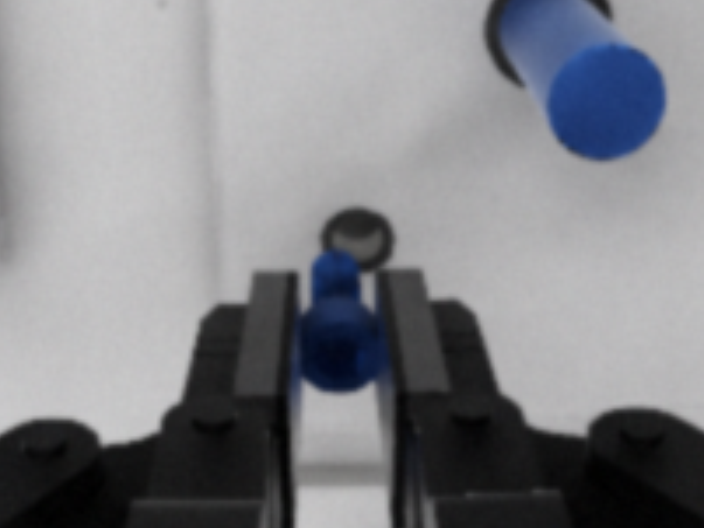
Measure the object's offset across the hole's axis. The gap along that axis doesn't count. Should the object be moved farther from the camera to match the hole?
No

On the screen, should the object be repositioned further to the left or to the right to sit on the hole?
It should be repositioned further to the right.
